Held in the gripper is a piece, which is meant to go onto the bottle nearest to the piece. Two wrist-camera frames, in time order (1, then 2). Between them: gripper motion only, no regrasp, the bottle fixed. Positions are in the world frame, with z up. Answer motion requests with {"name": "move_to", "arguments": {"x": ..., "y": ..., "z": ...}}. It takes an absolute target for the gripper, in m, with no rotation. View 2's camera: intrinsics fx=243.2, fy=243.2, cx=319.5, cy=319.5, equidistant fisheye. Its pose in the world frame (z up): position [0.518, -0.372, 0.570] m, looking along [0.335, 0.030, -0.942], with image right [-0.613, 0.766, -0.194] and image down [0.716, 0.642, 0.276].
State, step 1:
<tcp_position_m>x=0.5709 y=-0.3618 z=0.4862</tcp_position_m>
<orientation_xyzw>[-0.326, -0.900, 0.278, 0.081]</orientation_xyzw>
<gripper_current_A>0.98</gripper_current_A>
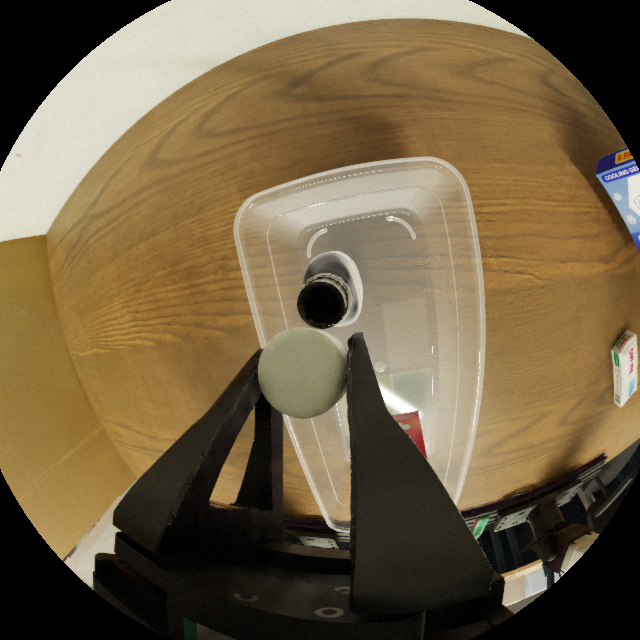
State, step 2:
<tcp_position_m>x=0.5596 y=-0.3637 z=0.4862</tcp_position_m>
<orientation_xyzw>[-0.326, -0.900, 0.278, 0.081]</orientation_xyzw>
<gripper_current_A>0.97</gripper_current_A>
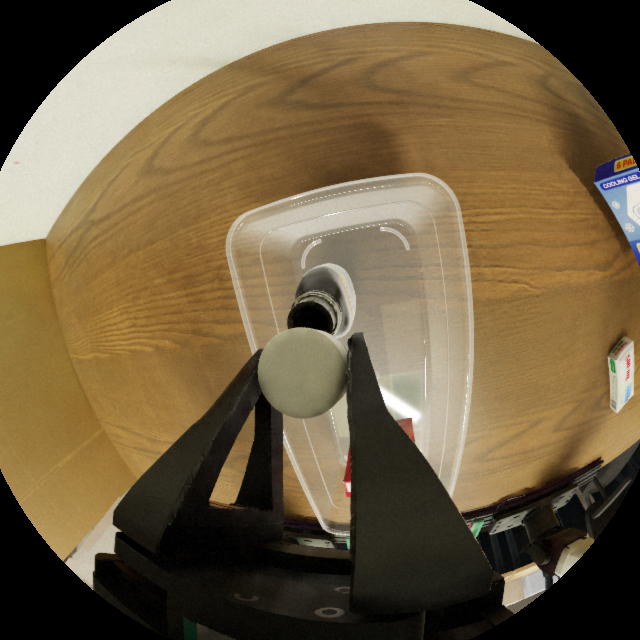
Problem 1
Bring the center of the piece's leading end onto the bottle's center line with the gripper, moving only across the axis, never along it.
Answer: {"name": "move_to", "arguments": {"x": 0.5622, "y": -0.3746, "z": 0.4862}}
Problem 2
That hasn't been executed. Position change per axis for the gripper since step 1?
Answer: x=-0.0113 y=-0.0019 z=0.0000
